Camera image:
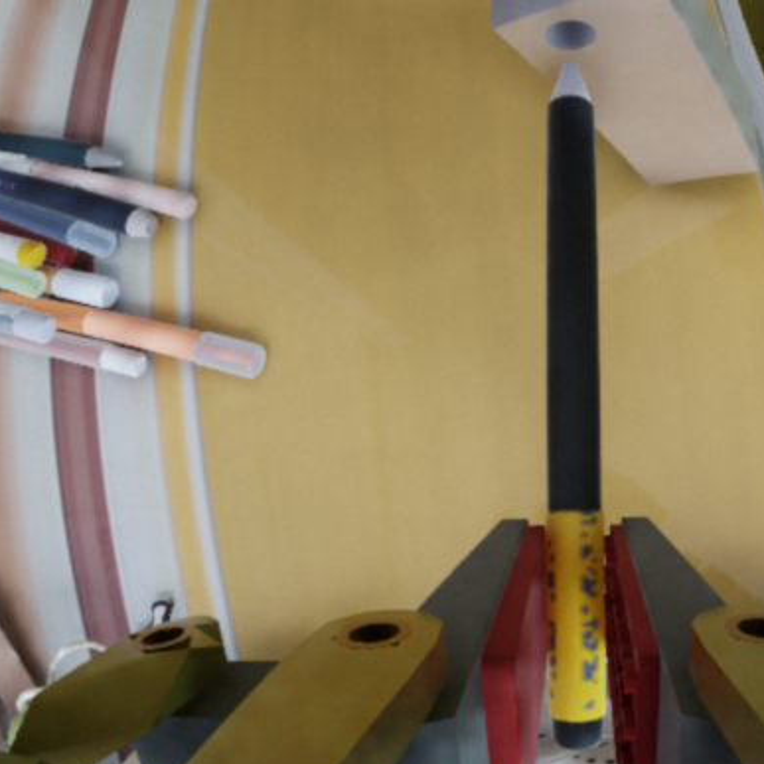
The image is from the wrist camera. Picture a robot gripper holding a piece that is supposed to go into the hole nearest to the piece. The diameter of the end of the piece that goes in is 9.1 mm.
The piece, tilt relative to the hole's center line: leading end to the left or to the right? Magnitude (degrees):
right, 1°
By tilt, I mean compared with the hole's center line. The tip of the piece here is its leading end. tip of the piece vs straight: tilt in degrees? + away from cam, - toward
+4°
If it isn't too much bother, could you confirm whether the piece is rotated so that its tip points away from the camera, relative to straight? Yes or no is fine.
Yes
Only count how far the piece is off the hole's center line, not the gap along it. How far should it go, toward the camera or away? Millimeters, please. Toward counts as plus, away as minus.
+8.3 mm
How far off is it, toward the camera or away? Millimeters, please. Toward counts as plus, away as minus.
-8.3 mm
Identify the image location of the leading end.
(570, 61)
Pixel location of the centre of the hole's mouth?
(570, 35)
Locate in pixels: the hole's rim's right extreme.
(596, 34)
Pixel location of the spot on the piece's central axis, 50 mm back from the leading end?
(572, 265)
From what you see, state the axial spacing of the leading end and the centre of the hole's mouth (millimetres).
0.7 mm
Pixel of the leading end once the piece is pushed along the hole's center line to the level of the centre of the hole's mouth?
(570, 58)
